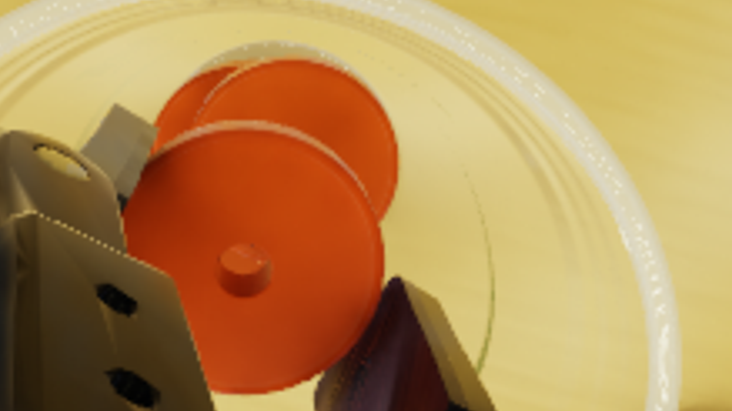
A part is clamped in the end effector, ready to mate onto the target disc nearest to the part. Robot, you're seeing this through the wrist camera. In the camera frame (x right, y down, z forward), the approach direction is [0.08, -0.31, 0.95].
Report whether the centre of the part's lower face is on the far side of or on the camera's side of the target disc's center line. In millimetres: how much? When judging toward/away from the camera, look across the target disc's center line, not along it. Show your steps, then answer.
Leading end at (243, 249), target disc at (290, 169)
Gap along the axis ≈ 34.7 mm
Pushed straight on, it lands at (257, 181)
Its miss has a component of 16.7 px away from the camera
Scale that way ≈ 5.46 px/mm
Offset = 16.7 / 5.46 = 3.1 mm
So: Far side, 3.1 mm
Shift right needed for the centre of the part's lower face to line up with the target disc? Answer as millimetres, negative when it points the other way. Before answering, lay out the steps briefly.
Leading end at (243, 249), target disc at (290, 169)
Gap along the axis ≈ 34.7 mm
Pushed straight on, it lands at (257, 181)
Its miss has a component of 31.2 px left
Scale that way ≈ 5.68 px/mm
Offset = 31.2 / 5.68 = 5.5 mm
So: 5.5
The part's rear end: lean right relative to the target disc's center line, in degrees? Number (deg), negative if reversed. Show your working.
Leading end at (243, 249)
10 mm back along its center line: (244, 273)
If it were straight, that would be at (238, 275)
The difference has a component of 5.7 px right
At about 7.56 px/mm, that's 5.7 / 7.56 = 0.8 mm
Its rear end leans asin(0.8 / 10) = 5° that way, so its leading end points left
So: 5
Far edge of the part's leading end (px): (226, 369)
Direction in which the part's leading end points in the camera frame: [0.00, -0.28, 0.96]
